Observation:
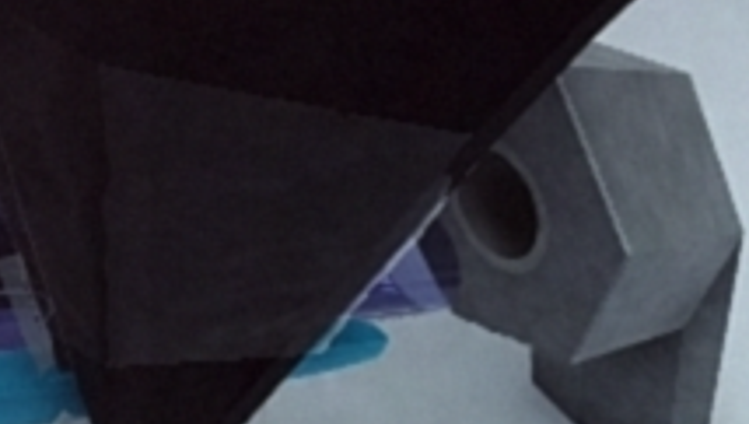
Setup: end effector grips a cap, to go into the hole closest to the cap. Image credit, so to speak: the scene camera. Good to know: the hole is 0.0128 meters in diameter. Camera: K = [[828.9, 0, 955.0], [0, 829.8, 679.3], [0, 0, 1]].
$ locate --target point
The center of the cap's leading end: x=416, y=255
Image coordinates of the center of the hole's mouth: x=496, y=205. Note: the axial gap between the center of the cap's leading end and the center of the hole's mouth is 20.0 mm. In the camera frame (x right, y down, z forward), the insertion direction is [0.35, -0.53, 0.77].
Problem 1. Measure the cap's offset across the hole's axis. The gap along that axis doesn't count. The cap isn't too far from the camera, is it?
No, it isn't.

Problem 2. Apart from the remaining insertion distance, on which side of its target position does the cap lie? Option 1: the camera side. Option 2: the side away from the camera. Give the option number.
1

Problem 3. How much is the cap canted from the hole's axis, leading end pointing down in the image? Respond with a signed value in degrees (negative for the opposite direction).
4

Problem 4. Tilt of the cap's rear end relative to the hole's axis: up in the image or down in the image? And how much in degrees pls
4° up

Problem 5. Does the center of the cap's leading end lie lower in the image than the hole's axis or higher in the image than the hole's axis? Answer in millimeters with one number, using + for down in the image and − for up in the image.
4.0

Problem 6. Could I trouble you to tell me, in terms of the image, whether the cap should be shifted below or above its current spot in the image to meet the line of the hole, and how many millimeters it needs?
Above, 4.0 mm

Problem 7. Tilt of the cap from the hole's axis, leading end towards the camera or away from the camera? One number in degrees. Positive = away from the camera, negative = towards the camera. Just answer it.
2

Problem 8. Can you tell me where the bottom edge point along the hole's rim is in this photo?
x=515, y=259

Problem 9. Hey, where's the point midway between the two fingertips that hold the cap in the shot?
x=87, y=365

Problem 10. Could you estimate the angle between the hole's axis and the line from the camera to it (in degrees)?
46

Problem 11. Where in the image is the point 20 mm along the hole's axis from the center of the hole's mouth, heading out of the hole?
x=358, y=220

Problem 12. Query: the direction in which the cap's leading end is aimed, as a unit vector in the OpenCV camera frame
[0.32, -0.47, 0.82]

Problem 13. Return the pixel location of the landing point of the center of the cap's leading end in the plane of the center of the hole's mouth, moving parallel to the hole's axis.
x=547, y=235

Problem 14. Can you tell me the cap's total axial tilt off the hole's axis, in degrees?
4
